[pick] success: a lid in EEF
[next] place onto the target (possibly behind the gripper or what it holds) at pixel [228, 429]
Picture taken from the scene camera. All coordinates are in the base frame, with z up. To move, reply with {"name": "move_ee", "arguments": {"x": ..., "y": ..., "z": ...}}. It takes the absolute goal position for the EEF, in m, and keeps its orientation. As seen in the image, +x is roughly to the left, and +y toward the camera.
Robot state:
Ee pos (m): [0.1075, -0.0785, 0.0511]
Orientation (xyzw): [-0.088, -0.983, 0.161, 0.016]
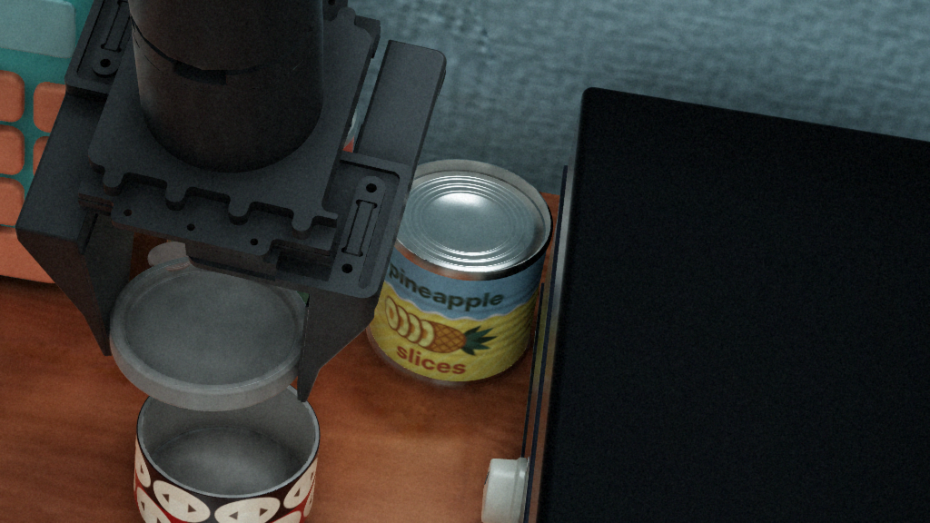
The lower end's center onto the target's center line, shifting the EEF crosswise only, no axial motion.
{"name": "move_ee", "arguments": {"x": 0.0984, "y": -0.0686, "z": 0.0511}}
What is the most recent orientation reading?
[-0.088, -0.983, 0.161, 0.016]
